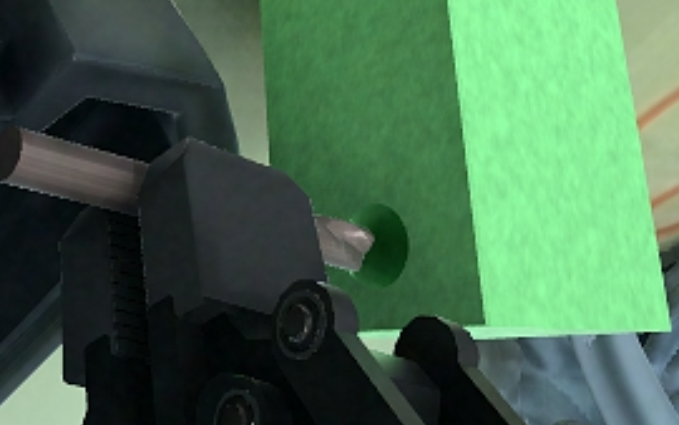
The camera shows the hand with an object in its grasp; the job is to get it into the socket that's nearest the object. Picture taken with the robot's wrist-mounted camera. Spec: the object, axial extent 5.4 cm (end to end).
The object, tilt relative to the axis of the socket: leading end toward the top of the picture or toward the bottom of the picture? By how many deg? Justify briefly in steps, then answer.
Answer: Leading end at (366, 250)
50 mm back along its center line: (36, 160)
If it were straight, that would be at (38, 222)
The difference has a component of 61.9 px toward the top of the picture
At about 10.37 px/mm, that's 61.9 / 10.37 = 6.0 mm
Its rear end leans asin(6.0 / 50) = 7° that way, so its leading end points toward the bottom of the picture
Final answer: 7 degrees down
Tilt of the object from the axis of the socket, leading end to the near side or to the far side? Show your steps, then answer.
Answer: If it were straight, the object would be seen about 39° from end-on
It's seen about 42° from end-on
Its rear end leans 42 - 39 = 3° to the far side, so its leading end points to the near side
Final answer: near side
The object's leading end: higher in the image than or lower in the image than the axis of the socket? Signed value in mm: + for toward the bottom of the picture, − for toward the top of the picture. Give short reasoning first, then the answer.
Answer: Leading end at (366, 250), socket at (375, 246)
Gap along the axis ≈ 5.1 mm
Pushed straight in, it lands at (392, 252)
Its miss has a component of 4.7 px toward the bottom of the picture
Scale that way ≈ 8.14 px/mm
Offset = 4.7 / 8.14 = 0.6 mm
Final answer: 0.6
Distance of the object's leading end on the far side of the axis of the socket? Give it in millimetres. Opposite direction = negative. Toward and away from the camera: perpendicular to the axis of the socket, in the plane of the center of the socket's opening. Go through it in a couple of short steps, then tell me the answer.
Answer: Leading end at (366, 250), socket at (375, 246)
Gap along the axis ≈ 5.1 mm
Pushed straight in, it lands at (392, 252)
Its miss has a component of 17.6 px to the near side
Scale that way ≈ 6.37 px/mm
Offset = 17.6 / 6.37 = 2.8 mm
Final answer: -2.8
